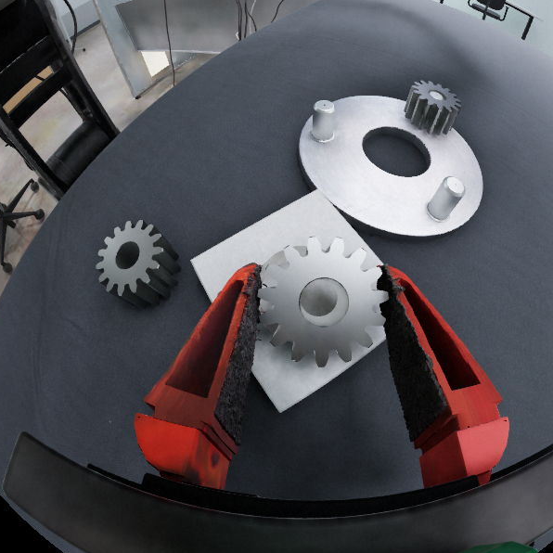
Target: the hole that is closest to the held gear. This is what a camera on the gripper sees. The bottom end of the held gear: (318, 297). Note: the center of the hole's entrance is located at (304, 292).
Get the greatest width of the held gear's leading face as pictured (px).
104 px
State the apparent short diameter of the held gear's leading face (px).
102 px
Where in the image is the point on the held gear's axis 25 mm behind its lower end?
(324, 302)
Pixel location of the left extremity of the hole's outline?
(253, 284)
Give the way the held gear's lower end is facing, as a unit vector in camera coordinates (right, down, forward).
[0.00, 0.19, 0.98]
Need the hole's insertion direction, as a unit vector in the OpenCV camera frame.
[-0.01, 0.50, 0.87]
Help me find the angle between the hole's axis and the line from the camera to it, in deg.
16.7 degrees
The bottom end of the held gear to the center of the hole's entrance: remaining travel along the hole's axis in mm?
7 mm
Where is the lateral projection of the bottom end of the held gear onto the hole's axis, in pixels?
(304, 286)
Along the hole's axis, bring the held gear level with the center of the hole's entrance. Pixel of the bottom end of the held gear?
(317, 302)
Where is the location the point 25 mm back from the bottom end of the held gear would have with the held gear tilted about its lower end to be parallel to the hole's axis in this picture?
(323, 276)
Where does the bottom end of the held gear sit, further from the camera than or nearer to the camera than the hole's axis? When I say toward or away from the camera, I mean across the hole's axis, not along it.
Nearer
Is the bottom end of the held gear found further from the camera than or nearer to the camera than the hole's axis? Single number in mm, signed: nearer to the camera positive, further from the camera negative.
4
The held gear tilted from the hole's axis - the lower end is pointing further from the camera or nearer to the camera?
Further
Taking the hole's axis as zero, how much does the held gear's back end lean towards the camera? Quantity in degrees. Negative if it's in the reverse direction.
18.6
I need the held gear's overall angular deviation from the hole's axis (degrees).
18.8 degrees
